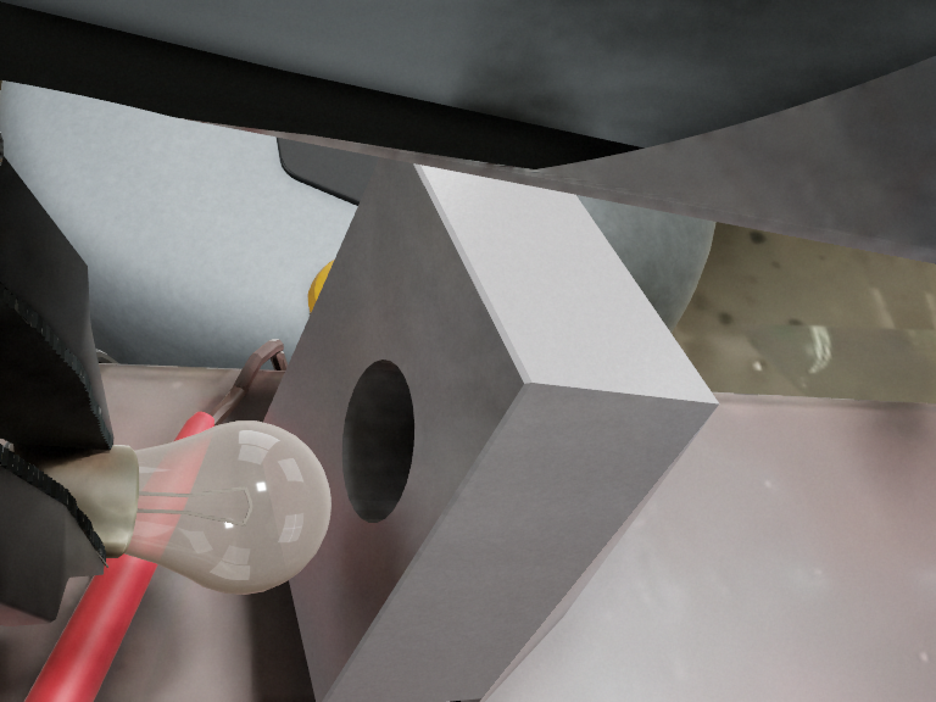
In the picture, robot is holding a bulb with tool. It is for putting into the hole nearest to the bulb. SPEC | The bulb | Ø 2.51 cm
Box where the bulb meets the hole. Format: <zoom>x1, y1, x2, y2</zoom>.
<zoom>0, 222, 480, 702</zoom>
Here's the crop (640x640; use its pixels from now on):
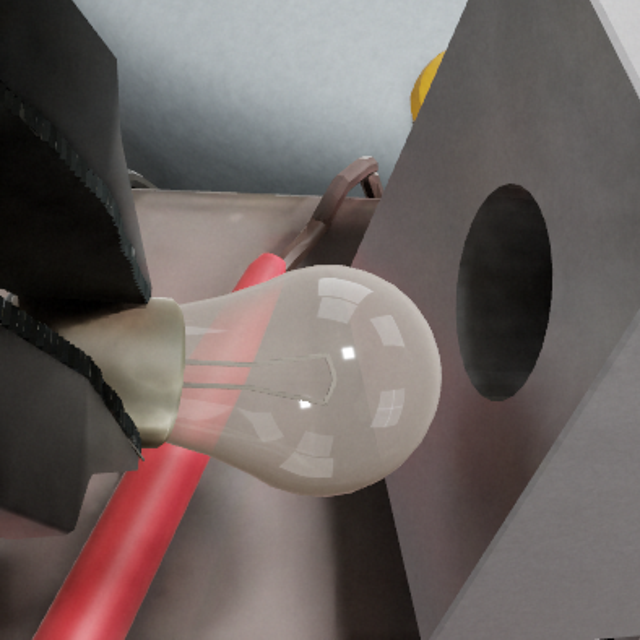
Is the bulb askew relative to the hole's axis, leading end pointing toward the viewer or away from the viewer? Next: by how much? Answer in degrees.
1° toward
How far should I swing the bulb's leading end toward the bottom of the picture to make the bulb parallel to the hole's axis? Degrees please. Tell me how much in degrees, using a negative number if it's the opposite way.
-1
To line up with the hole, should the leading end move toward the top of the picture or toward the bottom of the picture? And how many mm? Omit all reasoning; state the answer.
11.0 mm up
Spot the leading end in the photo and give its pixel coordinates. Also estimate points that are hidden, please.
(432, 383)
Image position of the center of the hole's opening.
(500, 291)
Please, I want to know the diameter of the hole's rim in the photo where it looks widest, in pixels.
218
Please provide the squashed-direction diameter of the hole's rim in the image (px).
95
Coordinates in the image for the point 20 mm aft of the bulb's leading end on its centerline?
(258, 376)
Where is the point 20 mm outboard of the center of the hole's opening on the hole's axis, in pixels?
(338, 280)
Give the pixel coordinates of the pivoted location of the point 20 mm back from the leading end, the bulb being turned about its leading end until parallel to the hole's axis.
(259, 378)
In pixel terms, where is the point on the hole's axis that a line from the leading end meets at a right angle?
(441, 287)
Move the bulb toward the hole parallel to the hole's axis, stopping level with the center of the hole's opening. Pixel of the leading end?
(491, 385)
